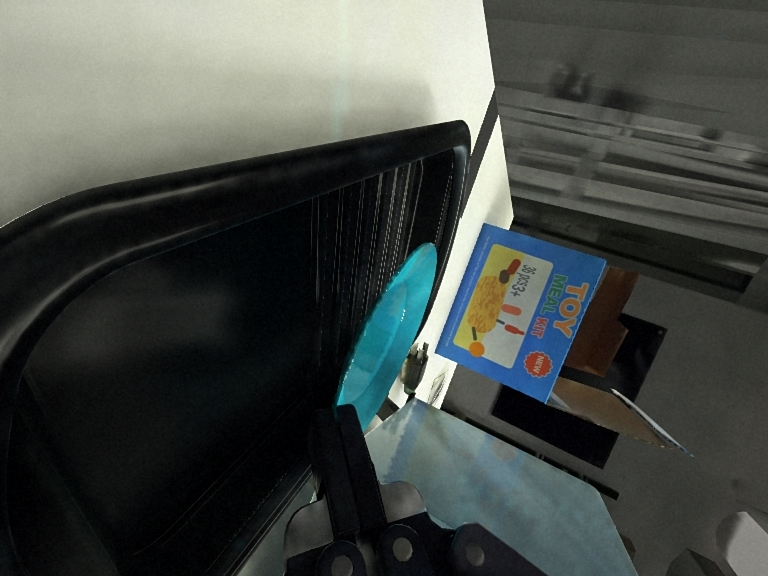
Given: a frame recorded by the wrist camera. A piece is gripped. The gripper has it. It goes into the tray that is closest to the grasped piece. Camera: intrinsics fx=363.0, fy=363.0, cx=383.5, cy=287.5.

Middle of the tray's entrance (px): (363, 322)
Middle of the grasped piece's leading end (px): (374, 340)
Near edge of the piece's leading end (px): (353, 332)
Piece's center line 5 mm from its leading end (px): (383, 344)
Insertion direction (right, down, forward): [-0.87, -0.35, 0.35]
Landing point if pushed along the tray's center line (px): (363, 335)
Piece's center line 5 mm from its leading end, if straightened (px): (383, 344)
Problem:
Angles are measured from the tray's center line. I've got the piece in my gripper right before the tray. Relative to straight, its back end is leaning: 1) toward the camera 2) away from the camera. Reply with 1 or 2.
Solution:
2
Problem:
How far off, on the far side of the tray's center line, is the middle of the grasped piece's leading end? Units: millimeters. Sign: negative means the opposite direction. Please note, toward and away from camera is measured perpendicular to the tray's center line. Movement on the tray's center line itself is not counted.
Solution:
6.3
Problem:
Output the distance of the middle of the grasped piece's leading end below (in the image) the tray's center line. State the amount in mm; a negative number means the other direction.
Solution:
5.3
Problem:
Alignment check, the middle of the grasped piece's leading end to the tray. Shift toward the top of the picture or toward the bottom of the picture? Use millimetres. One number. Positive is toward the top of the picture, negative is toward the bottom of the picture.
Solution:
5.3
